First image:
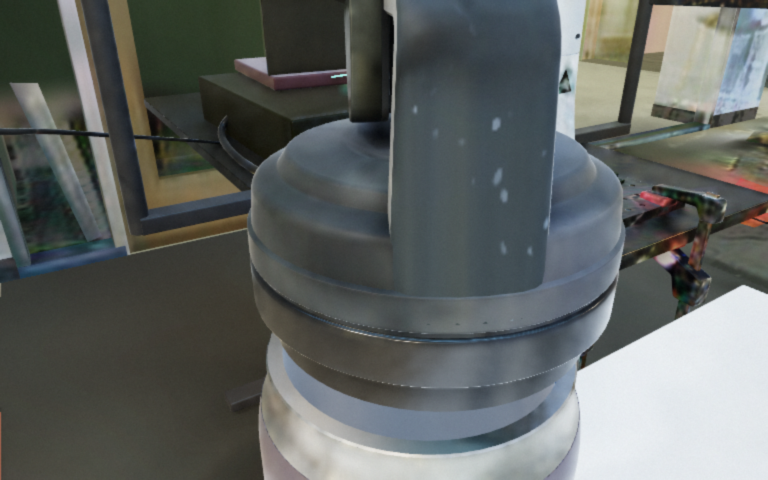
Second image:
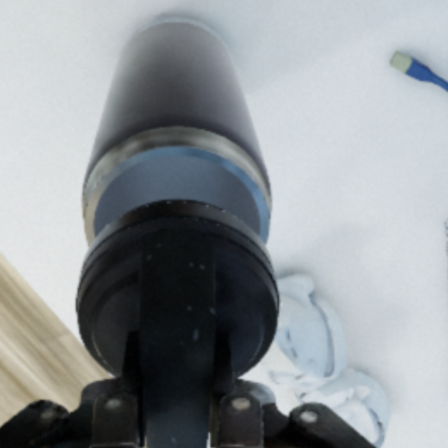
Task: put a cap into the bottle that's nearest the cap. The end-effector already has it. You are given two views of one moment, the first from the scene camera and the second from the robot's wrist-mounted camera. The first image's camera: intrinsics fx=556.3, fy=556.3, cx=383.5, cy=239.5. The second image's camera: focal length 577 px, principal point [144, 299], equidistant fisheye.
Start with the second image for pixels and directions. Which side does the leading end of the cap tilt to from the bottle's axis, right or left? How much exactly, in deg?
0°
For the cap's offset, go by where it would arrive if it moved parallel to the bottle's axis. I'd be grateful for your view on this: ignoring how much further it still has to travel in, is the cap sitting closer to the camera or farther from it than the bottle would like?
farther
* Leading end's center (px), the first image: [428, 306]
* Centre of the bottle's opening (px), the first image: [419, 339]
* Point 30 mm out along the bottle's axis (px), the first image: [422, 234]
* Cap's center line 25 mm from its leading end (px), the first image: [431, 205]
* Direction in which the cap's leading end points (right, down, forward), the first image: [0.00, 0.91, 0.42]
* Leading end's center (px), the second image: [177, 272]
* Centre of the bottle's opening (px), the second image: [177, 230]
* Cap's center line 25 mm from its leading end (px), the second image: [177, 313]
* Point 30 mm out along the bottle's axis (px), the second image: [177, 274]
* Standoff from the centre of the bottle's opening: 16.1 mm
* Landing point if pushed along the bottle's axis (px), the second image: [177, 249]
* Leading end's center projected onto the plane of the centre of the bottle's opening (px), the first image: [425, 363]
